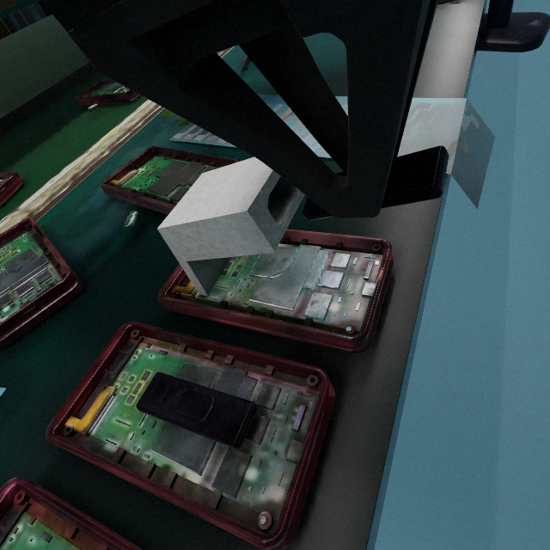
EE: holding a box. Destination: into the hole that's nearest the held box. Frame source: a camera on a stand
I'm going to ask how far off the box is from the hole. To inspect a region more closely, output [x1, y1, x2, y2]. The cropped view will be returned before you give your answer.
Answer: [210, 60, 510, 360]
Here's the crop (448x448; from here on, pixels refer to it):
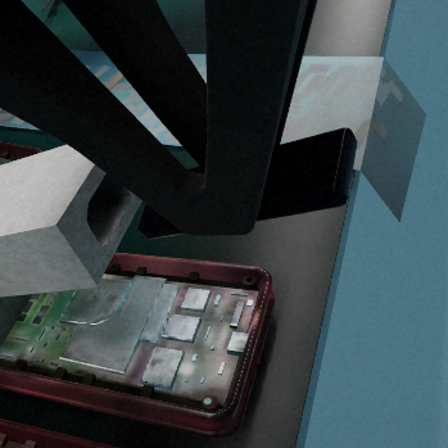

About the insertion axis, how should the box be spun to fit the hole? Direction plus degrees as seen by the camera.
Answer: CW 12°

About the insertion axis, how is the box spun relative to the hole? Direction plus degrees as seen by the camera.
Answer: CCW 12°

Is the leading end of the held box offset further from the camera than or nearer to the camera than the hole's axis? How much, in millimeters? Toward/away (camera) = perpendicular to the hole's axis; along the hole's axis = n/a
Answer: nearer, 1.0 mm

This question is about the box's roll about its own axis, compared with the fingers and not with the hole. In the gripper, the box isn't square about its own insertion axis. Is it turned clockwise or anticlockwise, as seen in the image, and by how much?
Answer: anticlockwise, 6°

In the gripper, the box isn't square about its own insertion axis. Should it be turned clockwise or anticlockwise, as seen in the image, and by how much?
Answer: clockwise, 6°

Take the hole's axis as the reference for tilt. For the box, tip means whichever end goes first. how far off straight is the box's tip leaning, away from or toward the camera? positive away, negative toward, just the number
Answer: +5°
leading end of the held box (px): (148, 209)
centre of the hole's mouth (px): (108, 205)
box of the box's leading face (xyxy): [133, 176, 163, 242]
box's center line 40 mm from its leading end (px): (317, 172)
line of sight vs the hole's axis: 56 degrees
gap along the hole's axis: 11.9 mm
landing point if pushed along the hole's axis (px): (108, 217)
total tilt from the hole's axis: 5 degrees
